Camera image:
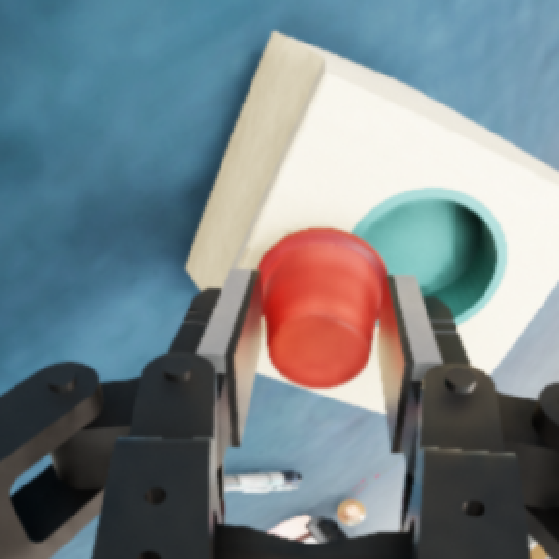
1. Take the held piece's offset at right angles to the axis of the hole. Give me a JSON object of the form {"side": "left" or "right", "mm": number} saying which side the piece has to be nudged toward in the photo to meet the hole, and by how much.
{"side": "right", "mm": 26.5}
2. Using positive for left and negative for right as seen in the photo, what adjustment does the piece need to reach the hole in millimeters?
-26.5 mm
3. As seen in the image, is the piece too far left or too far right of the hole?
Too far left
